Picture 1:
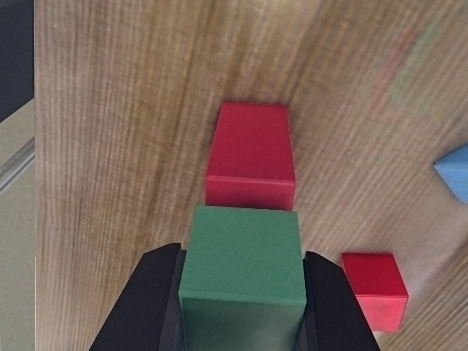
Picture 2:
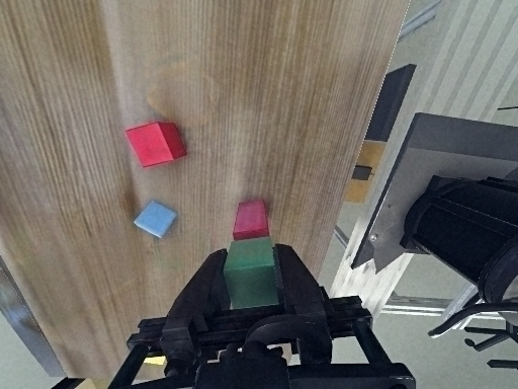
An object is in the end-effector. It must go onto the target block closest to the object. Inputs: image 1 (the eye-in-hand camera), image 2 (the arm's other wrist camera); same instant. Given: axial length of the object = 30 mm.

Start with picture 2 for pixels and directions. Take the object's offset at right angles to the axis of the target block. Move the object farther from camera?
Yes
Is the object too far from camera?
No
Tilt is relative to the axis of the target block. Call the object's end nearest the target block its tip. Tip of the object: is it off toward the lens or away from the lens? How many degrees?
Away from the lens, 4.7°
